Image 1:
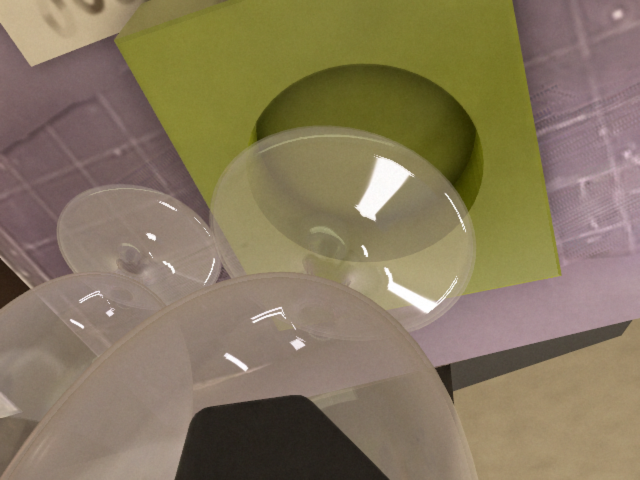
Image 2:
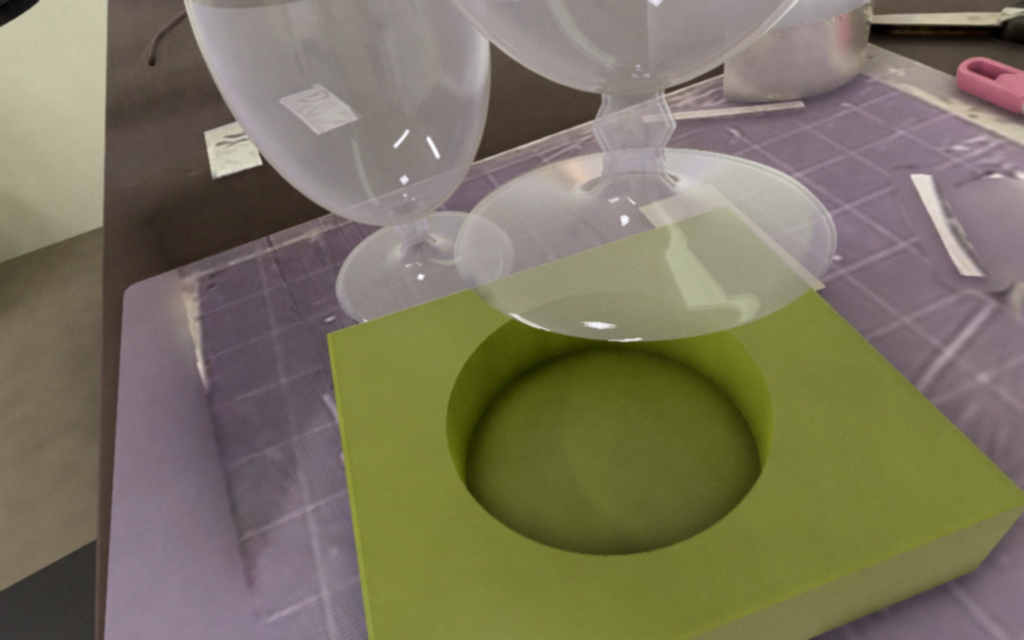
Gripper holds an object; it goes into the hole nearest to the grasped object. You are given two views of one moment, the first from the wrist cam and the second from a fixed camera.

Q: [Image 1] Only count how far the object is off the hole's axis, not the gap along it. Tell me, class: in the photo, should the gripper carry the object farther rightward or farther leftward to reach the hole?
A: It should carry it farther rightward.

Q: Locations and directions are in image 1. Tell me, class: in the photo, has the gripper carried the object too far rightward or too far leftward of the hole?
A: It has carried it too far leftward.

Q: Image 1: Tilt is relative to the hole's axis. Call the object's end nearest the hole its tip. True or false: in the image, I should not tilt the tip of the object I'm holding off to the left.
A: False

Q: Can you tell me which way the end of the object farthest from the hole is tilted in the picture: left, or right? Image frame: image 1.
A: Left

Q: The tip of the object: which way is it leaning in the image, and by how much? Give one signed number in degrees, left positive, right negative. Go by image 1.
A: -8°

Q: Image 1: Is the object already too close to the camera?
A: Yes
